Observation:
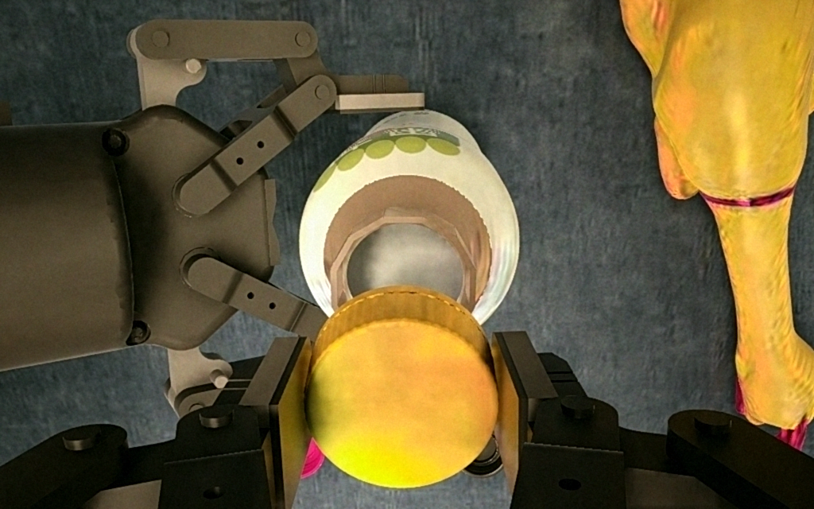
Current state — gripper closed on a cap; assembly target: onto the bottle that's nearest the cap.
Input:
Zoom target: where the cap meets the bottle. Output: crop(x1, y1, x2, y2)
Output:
crop(160, 29, 640, 509)
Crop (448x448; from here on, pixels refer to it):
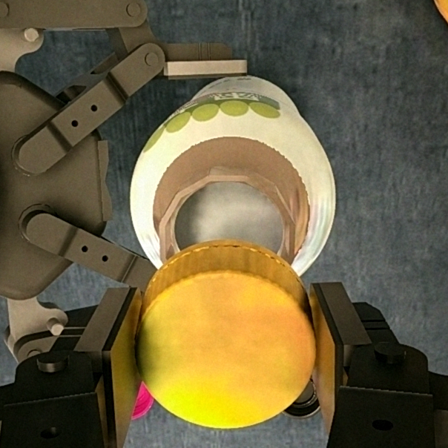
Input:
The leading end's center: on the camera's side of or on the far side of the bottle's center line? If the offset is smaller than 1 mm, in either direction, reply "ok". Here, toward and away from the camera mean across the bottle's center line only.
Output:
Far side
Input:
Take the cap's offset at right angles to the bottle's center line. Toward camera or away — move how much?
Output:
15.0 mm toward the camera.
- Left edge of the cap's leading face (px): (142, 312)
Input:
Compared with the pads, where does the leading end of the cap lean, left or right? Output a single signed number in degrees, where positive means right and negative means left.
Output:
0.5
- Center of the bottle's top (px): (227, 242)
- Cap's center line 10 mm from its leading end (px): (225, 338)
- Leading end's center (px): (226, 316)
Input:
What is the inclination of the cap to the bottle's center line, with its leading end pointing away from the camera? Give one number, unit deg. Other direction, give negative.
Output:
-7.5
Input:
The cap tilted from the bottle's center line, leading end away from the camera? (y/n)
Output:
No
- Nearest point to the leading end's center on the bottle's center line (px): (226, 253)
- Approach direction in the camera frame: [0.01, -0.22, 0.98]
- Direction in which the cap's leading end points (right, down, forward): [0.01, -0.35, 0.94]
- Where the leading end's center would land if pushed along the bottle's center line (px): (226, 301)
